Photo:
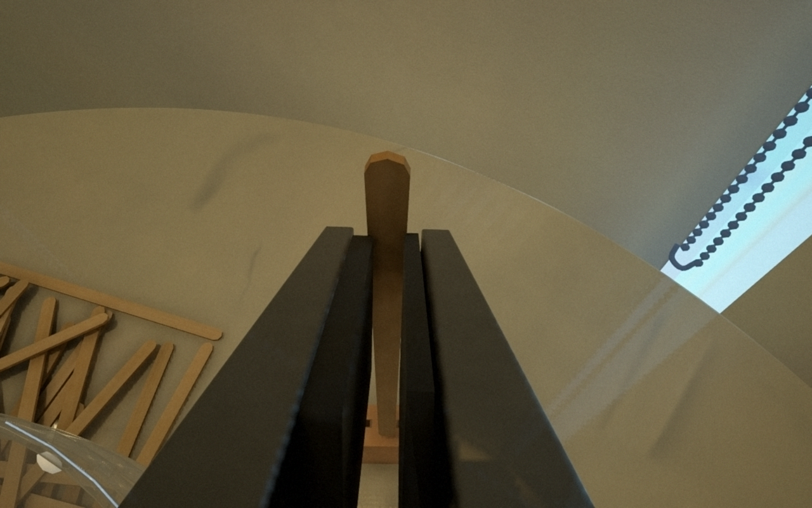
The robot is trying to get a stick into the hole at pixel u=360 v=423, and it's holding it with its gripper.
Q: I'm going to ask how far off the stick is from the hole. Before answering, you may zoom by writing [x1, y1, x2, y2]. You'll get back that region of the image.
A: [310, 360, 440, 490]
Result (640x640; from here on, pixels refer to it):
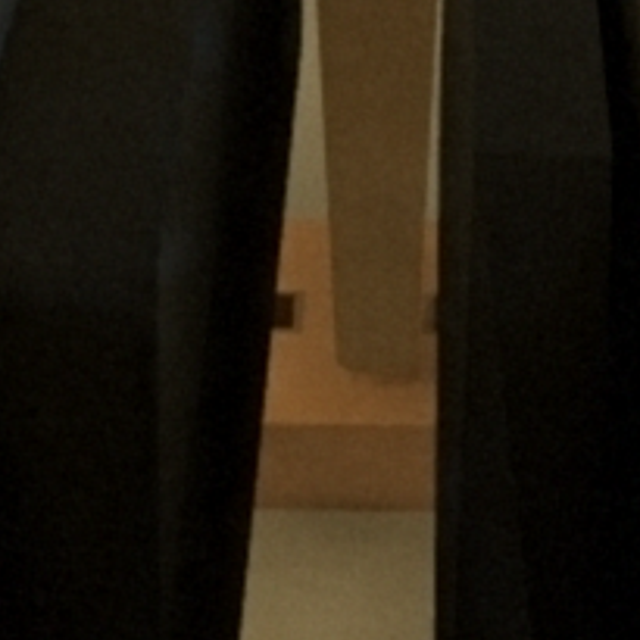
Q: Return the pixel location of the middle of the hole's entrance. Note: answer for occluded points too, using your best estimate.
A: (247, 311)
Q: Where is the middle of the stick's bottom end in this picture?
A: (377, 365)
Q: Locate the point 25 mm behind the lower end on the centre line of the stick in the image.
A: (377, 271)
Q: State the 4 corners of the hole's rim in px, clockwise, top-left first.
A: (202, 293), (295, 294), (293, 329), (199, 328)
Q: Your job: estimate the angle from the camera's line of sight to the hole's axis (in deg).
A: 16
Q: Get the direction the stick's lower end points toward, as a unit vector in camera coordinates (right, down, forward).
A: [-0.03, 0.54, 0.84]
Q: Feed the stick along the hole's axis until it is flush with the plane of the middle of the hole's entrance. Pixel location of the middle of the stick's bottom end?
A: (377, 374)
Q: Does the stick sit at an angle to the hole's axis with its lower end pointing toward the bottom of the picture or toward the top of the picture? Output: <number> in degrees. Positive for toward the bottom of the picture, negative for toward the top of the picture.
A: -1
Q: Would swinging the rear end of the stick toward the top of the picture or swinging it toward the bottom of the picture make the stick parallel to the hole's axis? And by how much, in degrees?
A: 1 degree up
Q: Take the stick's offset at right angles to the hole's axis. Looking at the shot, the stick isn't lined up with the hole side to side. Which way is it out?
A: Right
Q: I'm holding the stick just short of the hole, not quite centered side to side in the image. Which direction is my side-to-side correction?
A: Leftward.
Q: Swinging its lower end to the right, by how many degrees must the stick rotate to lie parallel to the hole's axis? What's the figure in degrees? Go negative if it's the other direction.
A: 1
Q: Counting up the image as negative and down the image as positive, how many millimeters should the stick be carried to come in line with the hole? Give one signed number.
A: -4.4 mm
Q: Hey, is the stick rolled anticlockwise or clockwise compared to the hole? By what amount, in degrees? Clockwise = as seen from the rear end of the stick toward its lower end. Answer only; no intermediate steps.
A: 2 degrees clockwise
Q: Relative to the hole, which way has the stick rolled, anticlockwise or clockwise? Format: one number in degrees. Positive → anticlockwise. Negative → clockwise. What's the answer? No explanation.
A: -2
